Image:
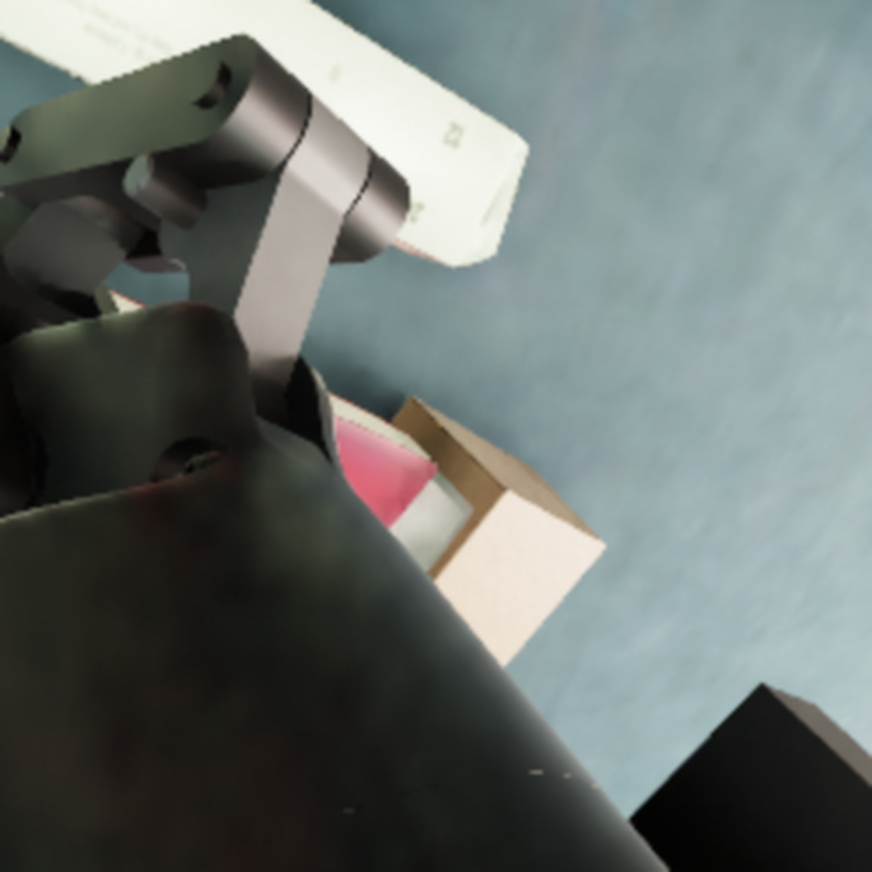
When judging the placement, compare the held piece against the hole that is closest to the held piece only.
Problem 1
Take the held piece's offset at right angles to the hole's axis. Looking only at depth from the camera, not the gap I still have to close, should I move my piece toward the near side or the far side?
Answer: Toward the near side.
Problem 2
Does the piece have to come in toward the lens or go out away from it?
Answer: in
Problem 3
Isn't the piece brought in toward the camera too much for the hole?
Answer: No
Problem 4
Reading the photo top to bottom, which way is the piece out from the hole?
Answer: Toward the top
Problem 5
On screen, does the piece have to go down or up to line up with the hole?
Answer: Down
